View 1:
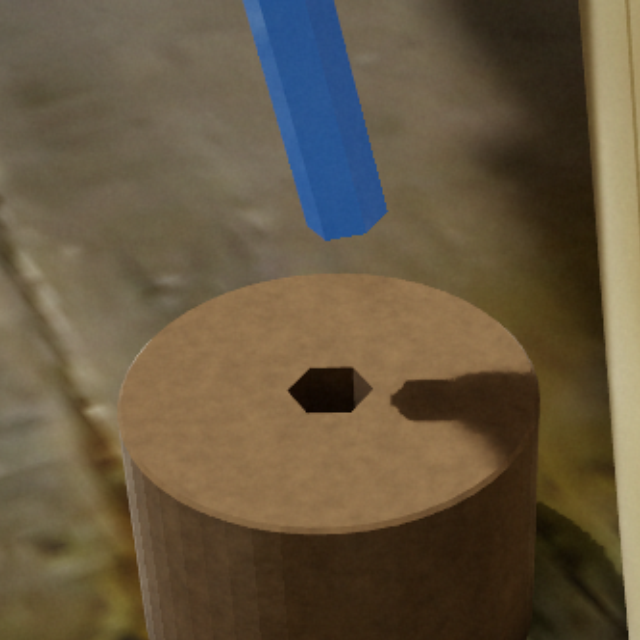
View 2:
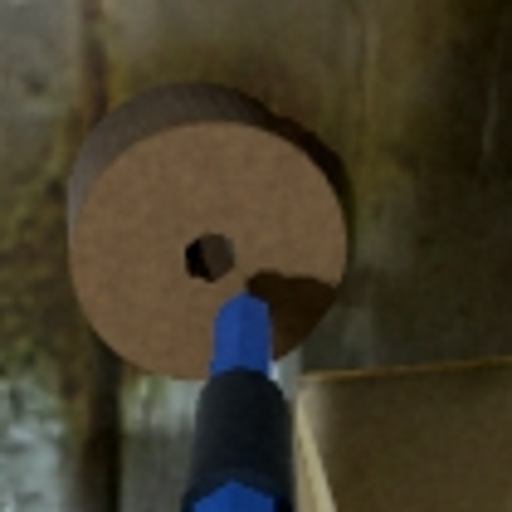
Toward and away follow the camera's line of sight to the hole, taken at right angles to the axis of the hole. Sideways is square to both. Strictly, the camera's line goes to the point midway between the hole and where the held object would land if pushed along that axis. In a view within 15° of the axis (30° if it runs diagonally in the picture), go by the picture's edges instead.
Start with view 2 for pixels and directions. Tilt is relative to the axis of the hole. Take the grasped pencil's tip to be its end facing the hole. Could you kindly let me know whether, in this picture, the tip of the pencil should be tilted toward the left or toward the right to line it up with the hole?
The tip should be tilted toward the left.
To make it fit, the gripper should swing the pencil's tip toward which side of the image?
Left
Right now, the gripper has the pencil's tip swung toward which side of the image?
Right
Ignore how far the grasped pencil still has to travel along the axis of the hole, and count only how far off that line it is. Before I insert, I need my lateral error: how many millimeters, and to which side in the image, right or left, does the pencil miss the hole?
1.5 mm, right
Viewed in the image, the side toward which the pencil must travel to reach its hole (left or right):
Left
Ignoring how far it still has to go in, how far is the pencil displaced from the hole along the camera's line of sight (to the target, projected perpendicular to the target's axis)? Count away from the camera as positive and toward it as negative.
+2.8 mm
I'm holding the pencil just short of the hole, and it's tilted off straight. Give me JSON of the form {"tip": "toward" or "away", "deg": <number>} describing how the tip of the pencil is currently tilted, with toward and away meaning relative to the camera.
{"tip": "away", "deg": 9.8}
